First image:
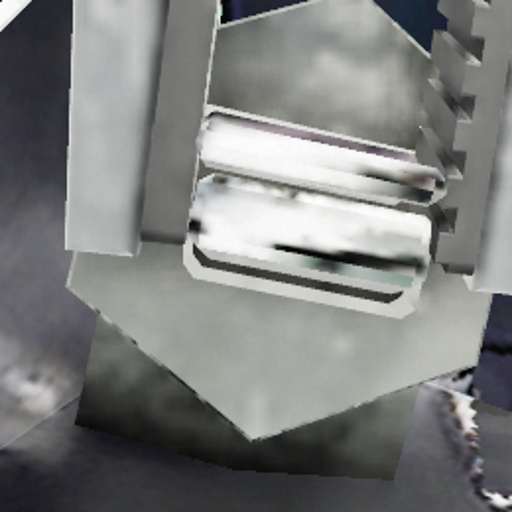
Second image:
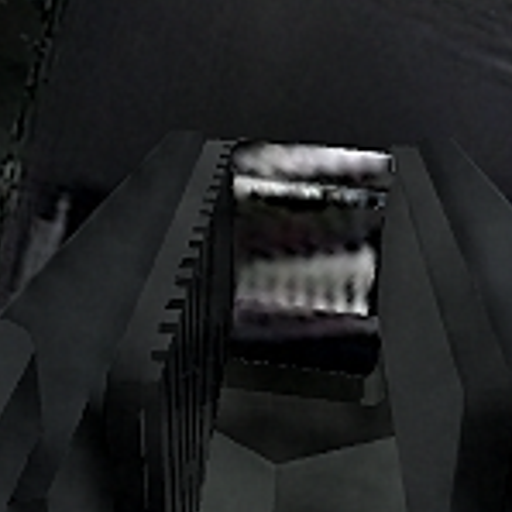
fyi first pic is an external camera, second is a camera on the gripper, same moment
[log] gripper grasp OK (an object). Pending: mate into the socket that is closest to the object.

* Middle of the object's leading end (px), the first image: [305, 210]
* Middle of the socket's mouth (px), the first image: [305, 213]
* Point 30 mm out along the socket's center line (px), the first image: [313, 226]
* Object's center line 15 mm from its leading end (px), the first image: [308, 196]
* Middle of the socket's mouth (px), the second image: [297, 360]
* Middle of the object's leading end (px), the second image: [299, 346]
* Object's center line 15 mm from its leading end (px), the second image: [309, 247]
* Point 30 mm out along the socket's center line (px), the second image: [315, 133]
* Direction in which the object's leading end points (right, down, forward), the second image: [-0.08, 0.65, 0.75]
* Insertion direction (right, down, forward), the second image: [-0.06, 0.73, 0.68]
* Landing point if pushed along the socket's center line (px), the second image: [298, 361]
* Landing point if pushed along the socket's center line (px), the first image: [304, 209]
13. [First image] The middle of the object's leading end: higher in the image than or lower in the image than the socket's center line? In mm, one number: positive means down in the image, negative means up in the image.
0
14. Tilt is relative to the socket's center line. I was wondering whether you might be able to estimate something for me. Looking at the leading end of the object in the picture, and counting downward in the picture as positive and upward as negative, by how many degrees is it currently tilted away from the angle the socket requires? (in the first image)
+6°
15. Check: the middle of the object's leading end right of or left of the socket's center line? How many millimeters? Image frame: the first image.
0 mm
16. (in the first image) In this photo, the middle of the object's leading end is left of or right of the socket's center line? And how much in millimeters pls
0 mm
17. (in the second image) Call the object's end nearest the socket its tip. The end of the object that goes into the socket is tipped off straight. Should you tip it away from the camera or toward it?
toward
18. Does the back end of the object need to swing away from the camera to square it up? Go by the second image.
Yes
